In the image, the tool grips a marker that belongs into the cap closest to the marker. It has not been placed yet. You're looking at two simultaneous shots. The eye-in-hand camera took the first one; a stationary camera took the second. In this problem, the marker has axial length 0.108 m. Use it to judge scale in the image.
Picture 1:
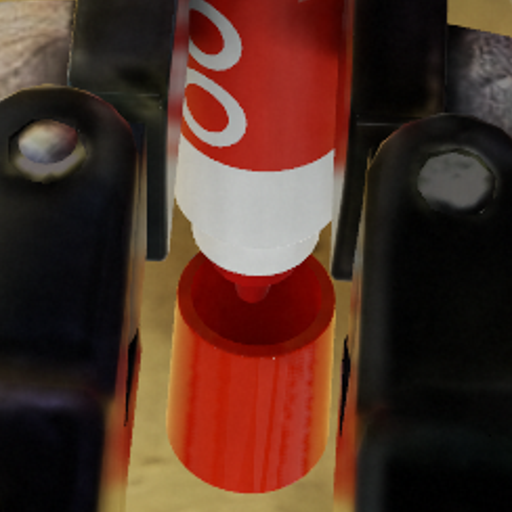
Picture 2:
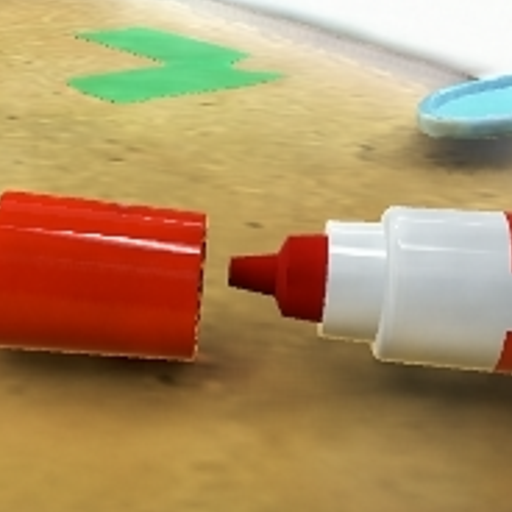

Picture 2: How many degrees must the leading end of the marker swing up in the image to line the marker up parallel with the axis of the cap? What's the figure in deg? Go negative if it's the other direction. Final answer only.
1
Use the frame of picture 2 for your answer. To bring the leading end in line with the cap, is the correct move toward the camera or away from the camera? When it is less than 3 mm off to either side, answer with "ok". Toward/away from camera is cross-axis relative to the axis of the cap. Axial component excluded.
ok
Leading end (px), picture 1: (252, 290)
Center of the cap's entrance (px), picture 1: (256, 293)
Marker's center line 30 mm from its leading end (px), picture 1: (263, 83)
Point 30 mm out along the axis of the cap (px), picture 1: (270, 88)
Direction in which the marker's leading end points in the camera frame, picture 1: [-0.01, 0.76, 0.66]
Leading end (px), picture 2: (229, 271)
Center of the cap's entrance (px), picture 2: (201, 287)
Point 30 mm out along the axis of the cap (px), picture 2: (490, 314)
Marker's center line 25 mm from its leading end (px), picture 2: (471, 290)
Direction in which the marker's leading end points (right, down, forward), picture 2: [-0.97, -0.07, 0.23]
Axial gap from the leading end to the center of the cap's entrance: 2.8 mm
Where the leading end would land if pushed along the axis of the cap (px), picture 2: (202, 269)
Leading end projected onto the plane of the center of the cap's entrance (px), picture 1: (251, 307)
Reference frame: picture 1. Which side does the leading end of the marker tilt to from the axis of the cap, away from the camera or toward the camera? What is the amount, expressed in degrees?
Away, 1°
